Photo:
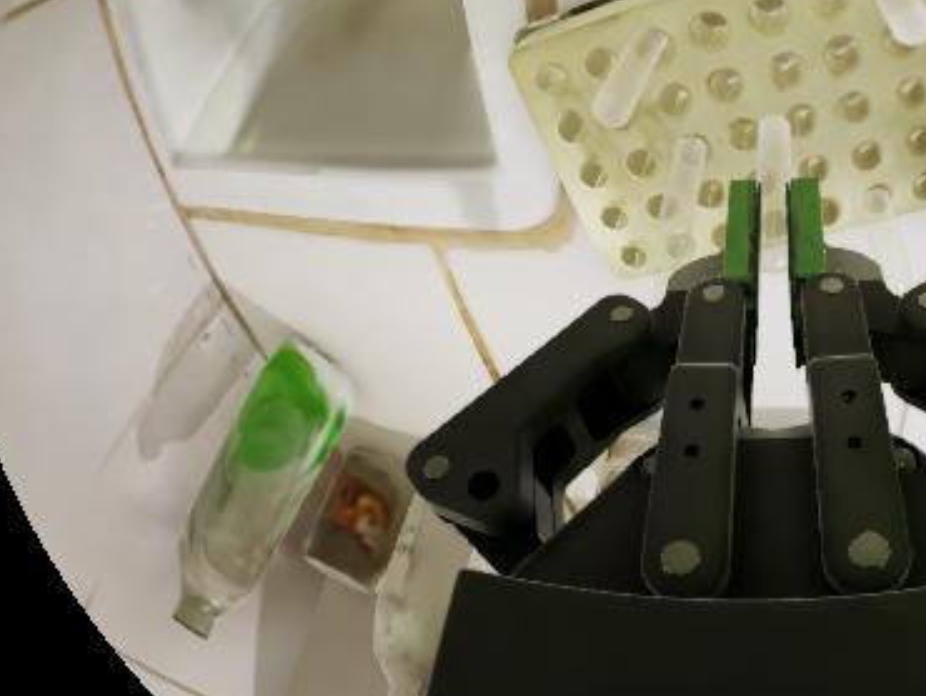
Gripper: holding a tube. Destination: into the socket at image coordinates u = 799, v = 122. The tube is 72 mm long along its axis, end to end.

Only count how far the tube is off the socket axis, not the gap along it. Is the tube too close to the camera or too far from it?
Too close

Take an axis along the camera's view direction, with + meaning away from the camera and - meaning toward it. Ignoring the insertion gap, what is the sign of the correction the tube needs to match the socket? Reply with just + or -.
+

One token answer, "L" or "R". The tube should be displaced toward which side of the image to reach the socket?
R

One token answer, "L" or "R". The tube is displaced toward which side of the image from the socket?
L
